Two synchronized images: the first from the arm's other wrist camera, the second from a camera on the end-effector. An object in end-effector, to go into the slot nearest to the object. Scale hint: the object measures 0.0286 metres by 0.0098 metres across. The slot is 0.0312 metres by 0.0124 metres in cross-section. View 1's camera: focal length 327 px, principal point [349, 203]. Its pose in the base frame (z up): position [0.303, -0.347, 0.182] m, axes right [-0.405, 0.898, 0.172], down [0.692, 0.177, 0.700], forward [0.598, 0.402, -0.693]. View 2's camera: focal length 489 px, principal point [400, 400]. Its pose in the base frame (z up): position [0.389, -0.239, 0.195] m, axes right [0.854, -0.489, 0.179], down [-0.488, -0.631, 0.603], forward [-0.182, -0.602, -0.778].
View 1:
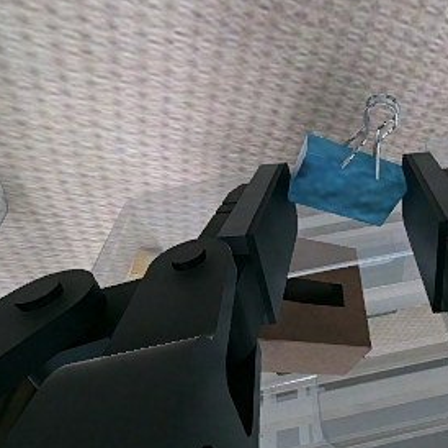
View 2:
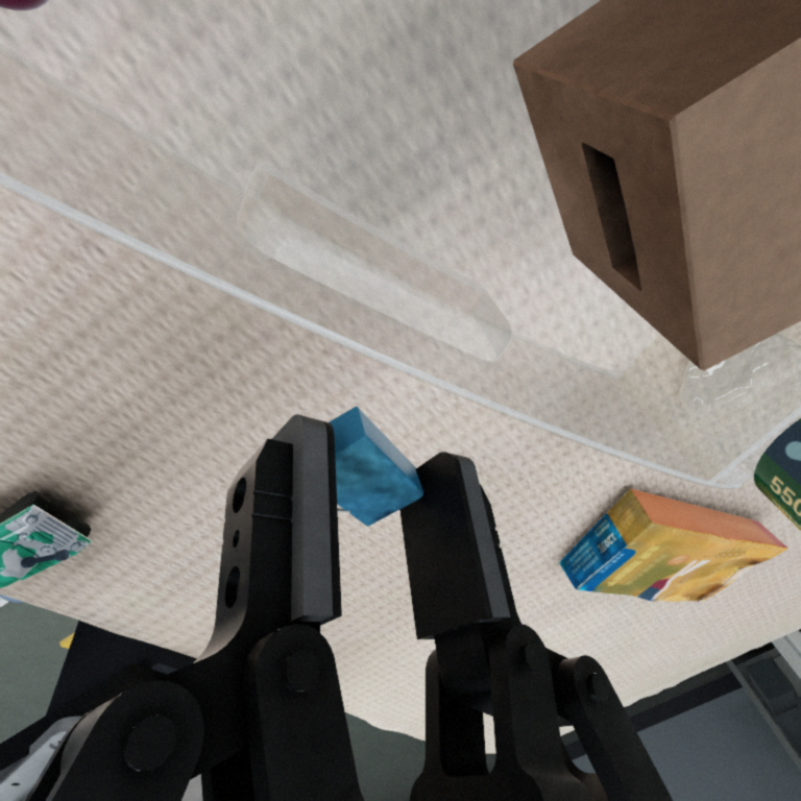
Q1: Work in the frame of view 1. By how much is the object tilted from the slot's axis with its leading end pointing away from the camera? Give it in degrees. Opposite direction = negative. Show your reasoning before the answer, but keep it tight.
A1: If it were straight, the object would be seen about 52° from end-on
It's seen about 52° from end-on
Its tail end leans 52 - 52 = 0°
Answer: 0

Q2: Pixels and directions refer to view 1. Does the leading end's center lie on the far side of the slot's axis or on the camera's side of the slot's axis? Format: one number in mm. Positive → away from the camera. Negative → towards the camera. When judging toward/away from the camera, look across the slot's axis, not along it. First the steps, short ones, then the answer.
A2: View 1: leading end at [334, 204], slot at [311, 291]
View 2: leading end at [393, 453], slot at [613, 221]
Let g be the gap along the axis, d the offset away from view 1's camera, and s the offset to the right in view 1
s ≈ -8.6 mm
In view 1 it looks 24.0 mm out along the axis: 0.6 g + 0.8 d + 0.04 s = 24.0
In view 2 it looks 60.1 mm out along the axis: 0.95 g + 0.15 d - 0.29 s = 60.1
Solving: g = 63.3 mm, d = -17.1 mm
Answer: -17.1

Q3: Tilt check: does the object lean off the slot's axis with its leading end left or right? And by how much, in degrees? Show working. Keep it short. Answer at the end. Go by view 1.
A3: Leading end at [334, 204]
30 mm back along its center line: [383, 116]
If it were straight, that would be at [382, 116]
The difference has a component of 0.9 px right
At about 4.24 px/mm, that's 0.9 / 4.24 = 0.2 mm
Its tail end leans asin(0.2 / 30) = 0° that way
Answer: 0°

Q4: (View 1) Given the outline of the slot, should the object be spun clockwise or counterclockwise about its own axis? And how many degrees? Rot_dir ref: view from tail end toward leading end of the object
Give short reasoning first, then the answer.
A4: Across its leading end, its midline runs from [287, 190] to [378, 216]
Matched to the slot, that would run from [287, 192] to [378, 214]
So it's rolled about 4° clockwise
Answer: 4° counterclockwise

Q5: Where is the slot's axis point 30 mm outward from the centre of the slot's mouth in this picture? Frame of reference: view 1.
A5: [337, 251]

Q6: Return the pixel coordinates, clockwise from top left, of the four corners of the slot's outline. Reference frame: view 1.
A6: [278, 275], [342, 284], [344, 308], [276, 300]

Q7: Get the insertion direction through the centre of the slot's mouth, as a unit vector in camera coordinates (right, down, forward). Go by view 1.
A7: [-0.40, 0.69, 0.60]

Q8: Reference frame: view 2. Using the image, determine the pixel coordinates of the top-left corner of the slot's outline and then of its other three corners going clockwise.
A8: [580, 141], [615, 159], [643, 293], [612, 267]

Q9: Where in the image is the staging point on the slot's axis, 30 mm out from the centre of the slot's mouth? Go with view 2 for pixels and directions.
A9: [481, 300]

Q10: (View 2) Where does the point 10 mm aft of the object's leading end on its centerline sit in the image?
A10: [356, 473]

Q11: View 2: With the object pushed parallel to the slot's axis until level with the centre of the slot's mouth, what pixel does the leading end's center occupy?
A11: [659, 306]

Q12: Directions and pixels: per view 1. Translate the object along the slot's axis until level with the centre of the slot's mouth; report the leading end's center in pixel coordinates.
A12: [276, 312]

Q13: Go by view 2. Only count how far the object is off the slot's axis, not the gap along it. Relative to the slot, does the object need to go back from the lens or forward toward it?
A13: Forward toward the lens, 1.5 mm.
